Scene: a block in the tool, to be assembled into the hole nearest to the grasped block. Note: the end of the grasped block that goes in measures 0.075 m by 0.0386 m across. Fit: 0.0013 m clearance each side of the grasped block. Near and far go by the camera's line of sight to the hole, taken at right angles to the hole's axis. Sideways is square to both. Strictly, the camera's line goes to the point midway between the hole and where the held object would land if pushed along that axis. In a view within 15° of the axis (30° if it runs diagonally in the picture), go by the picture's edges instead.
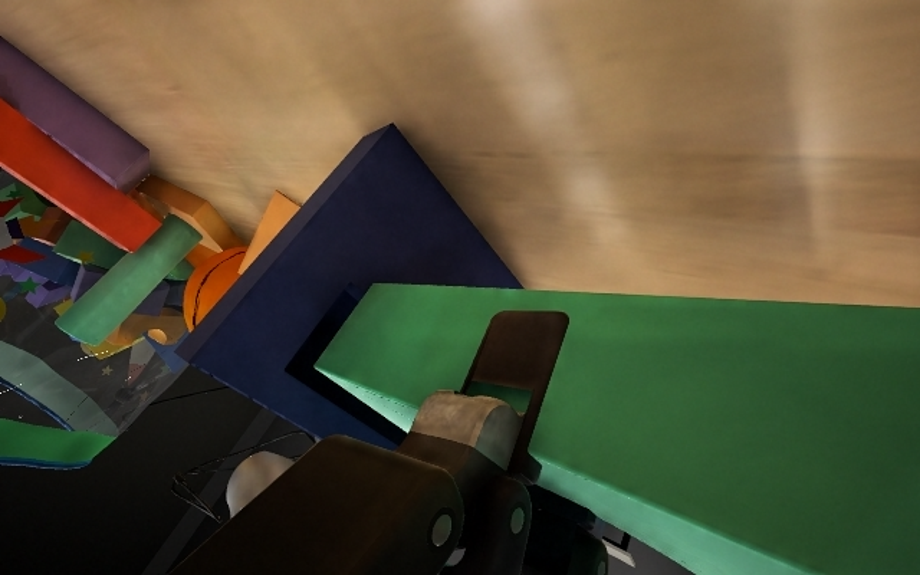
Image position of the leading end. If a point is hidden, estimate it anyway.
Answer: [406, 374]
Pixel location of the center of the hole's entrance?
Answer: [386, 376]
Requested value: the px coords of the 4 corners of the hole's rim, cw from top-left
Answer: [349, 280], [461, 380], [418, 459], [282, 370]
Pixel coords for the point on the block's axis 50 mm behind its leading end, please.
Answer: [494, 400]
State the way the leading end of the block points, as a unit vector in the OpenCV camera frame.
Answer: [-0.67, -0.02, 0.74]
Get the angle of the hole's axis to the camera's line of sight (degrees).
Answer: 35°
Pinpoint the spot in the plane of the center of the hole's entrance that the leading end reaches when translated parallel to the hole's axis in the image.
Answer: [396, 371]
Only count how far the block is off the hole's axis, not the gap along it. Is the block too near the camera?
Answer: No
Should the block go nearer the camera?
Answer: Yes
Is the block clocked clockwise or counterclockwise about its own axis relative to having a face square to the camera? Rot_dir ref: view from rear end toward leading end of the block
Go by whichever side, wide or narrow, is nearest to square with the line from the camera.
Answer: Clockwise
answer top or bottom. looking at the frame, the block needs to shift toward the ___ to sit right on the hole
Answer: bottom
